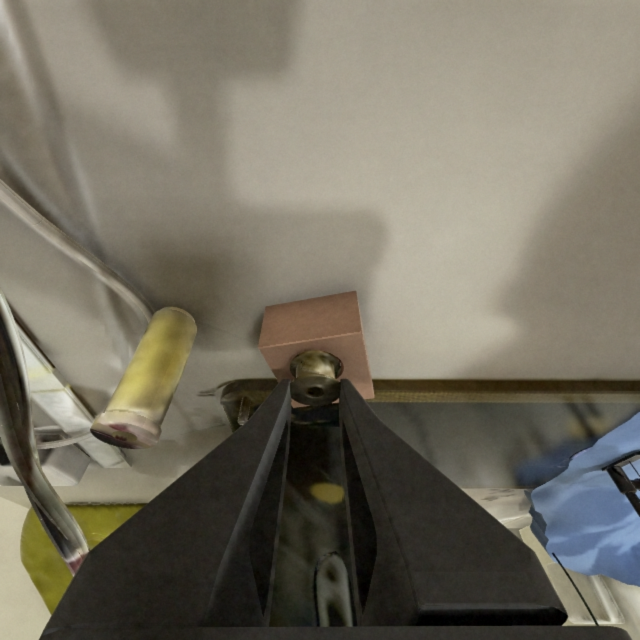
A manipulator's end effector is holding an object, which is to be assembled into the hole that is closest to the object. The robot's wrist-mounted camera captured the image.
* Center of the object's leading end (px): (315, 366)
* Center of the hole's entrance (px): (316, 368)
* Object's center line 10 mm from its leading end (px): (315, 388)
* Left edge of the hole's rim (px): (289, 368)
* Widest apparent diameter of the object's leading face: 51 px
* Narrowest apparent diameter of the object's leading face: 31 px
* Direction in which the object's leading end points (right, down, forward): [-0.01, -0.69, 0.72]
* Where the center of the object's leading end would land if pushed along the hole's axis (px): (315, 361)
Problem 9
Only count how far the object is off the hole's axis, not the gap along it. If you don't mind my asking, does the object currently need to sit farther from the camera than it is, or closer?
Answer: farther
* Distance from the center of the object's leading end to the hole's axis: 5.0 mm
